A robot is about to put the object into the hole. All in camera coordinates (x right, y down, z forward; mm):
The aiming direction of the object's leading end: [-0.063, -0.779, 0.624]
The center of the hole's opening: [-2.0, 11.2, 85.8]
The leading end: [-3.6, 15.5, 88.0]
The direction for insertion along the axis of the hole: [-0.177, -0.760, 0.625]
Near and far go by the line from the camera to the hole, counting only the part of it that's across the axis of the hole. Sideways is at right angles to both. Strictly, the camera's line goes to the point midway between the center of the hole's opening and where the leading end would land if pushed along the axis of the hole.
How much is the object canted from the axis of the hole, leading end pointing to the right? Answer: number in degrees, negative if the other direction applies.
6.6
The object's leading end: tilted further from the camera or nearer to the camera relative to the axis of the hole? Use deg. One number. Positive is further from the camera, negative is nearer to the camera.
-0.3
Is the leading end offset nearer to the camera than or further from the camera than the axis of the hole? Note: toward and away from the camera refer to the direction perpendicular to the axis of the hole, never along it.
further
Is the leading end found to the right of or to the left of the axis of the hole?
left
